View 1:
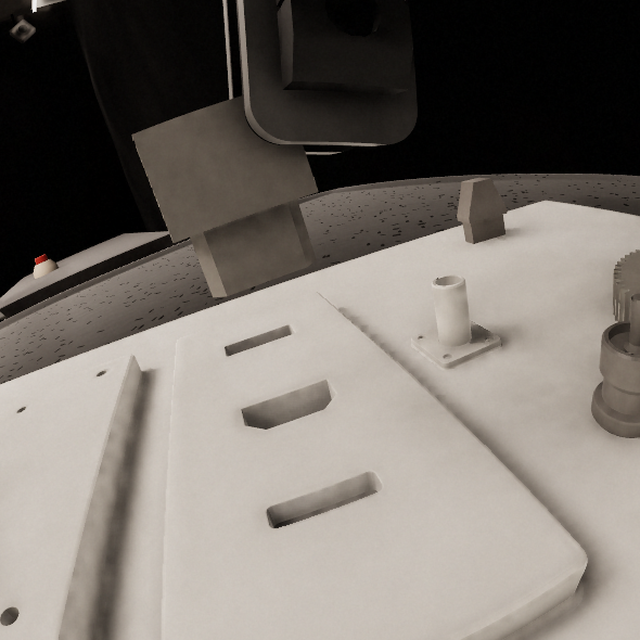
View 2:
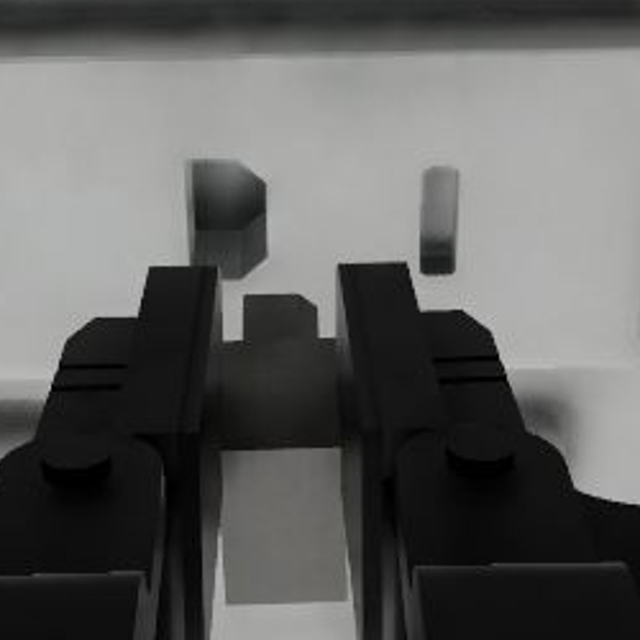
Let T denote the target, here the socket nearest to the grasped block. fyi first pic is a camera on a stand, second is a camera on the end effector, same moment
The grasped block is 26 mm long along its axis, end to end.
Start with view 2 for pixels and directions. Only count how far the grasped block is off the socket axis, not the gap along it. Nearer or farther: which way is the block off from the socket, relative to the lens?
Nearer
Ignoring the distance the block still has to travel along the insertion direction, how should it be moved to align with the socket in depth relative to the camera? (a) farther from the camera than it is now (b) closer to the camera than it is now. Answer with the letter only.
a
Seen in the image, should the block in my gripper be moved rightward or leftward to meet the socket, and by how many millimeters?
Leftward, 7 mm
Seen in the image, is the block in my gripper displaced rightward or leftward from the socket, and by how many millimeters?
Rightward, 7 mm
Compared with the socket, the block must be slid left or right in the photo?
Left
